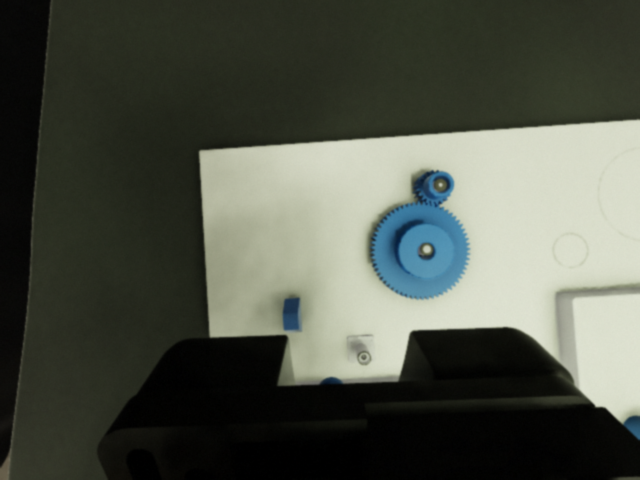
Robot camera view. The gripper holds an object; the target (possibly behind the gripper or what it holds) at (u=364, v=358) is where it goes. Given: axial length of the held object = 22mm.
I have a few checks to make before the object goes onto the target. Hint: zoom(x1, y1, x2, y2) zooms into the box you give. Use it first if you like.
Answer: zoom(250, 330, 380, 460)
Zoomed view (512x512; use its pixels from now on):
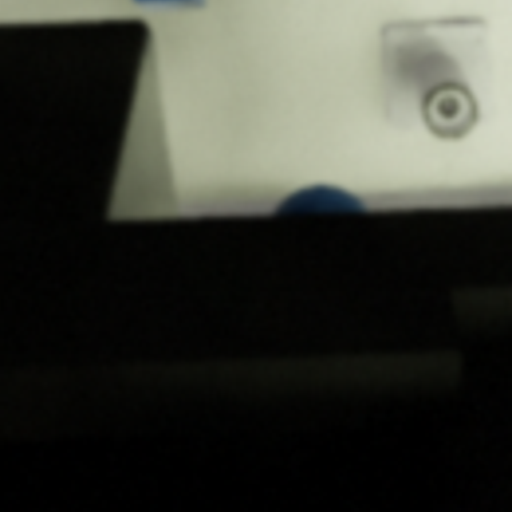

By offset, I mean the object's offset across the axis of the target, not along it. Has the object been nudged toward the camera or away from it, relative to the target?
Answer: Away from it

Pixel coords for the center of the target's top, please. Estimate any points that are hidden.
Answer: (450, 112)

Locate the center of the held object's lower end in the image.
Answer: (321, 236)

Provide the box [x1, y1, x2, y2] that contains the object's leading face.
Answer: [266, 183, 377, 289]

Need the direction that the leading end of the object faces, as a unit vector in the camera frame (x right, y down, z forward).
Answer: [-0.01, -0.05, 1.00]

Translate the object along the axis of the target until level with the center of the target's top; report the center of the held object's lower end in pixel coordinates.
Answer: (318, 158)
